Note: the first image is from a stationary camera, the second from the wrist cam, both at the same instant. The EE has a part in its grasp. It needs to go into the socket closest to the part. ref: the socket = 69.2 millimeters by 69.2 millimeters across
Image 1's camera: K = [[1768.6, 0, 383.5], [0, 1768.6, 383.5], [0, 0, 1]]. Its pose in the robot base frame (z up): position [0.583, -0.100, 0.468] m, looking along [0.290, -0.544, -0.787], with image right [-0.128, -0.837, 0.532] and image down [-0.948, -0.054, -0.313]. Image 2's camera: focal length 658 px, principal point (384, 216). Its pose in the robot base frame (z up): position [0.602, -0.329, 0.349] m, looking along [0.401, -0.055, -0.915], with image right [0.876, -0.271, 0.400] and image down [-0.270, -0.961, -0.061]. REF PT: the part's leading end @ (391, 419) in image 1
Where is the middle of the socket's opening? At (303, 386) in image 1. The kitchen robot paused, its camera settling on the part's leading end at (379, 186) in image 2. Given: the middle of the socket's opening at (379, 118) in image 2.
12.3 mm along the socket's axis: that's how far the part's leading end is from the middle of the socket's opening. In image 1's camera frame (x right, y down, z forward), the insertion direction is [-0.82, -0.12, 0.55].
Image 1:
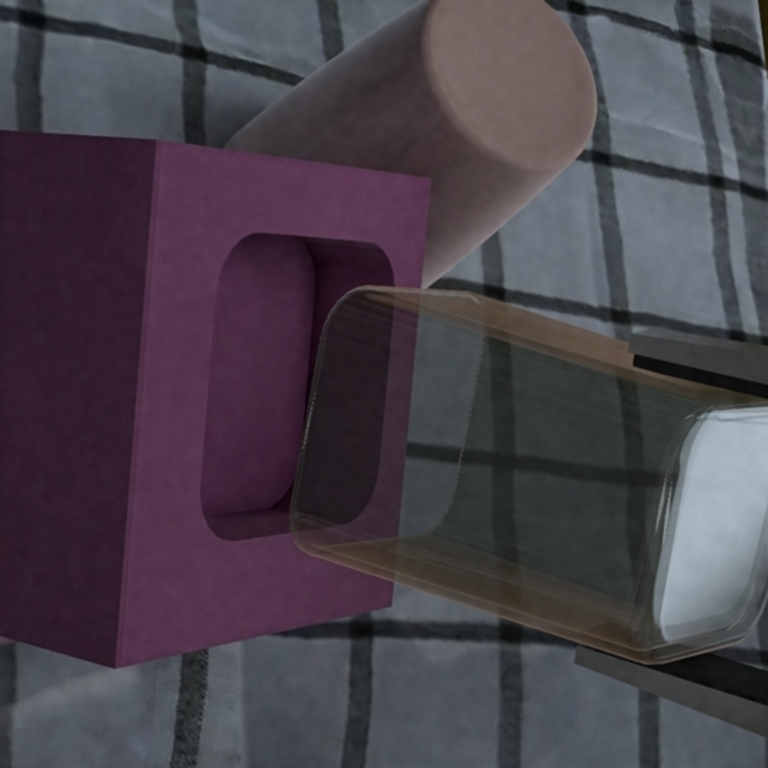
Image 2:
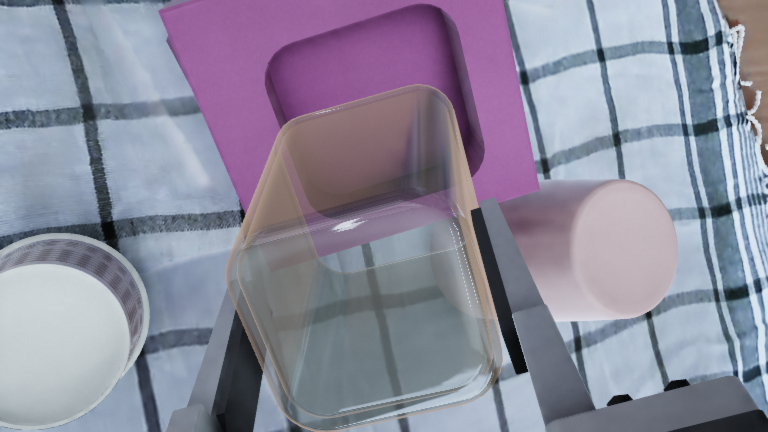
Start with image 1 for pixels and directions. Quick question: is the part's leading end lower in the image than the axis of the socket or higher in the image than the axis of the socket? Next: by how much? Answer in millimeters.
4.5 mm lower
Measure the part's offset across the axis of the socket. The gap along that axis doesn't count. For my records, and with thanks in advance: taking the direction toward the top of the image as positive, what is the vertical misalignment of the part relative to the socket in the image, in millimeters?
-4.5 mm
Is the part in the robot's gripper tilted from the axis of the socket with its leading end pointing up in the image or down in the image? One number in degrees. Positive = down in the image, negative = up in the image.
-7
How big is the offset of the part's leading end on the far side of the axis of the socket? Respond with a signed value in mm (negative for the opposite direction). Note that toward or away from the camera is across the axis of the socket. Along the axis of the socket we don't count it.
20.4
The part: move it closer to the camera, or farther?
Closer
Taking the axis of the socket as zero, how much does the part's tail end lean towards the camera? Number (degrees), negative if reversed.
4
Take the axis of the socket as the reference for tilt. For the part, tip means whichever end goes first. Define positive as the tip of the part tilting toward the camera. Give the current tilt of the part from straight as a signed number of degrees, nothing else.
-4
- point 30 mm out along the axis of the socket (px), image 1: (411, 402)
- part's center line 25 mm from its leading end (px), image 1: (475, 446)
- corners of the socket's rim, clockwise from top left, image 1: (221, 229), (399, 243), (374, 520), (195, 547)
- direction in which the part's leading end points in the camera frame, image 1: [-0.76, -0.23, 0.61]
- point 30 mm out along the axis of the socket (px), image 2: (388, 147)
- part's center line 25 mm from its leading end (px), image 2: (377, 213)
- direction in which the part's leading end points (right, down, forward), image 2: [0.02, -0.39, 0.92]
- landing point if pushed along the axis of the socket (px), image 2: (376, 173)
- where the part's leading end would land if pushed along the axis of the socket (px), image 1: (350, 412)
